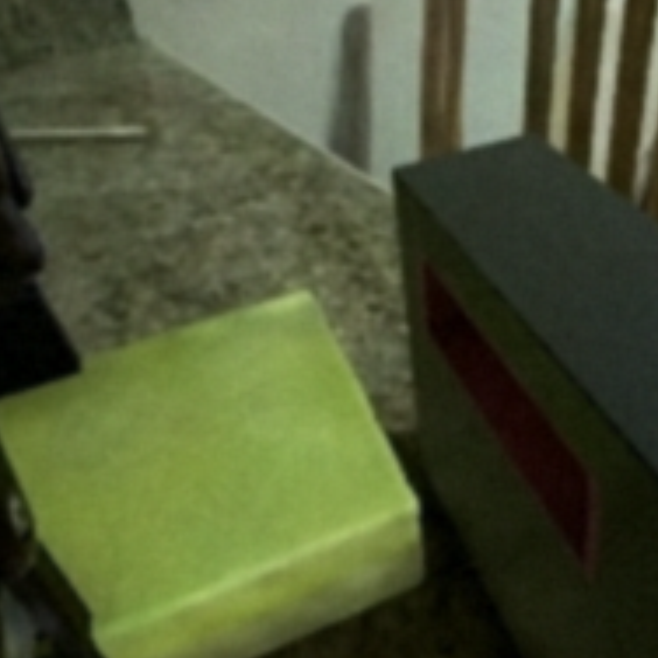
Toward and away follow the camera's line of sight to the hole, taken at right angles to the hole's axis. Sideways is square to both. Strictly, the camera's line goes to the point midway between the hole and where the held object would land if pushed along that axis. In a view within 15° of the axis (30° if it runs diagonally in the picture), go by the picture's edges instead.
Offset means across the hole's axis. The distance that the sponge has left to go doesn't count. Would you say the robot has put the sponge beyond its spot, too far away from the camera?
Yes

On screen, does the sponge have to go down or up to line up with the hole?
Down
